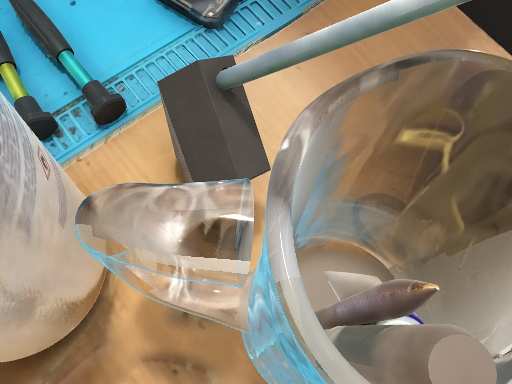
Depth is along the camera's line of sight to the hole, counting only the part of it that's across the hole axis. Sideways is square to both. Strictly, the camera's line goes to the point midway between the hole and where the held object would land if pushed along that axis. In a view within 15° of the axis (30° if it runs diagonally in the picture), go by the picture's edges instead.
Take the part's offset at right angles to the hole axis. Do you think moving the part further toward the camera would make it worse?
Yes
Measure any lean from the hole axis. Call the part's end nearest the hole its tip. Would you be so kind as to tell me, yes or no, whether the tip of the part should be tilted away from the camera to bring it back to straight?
No
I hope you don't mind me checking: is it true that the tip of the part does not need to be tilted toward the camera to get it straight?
No
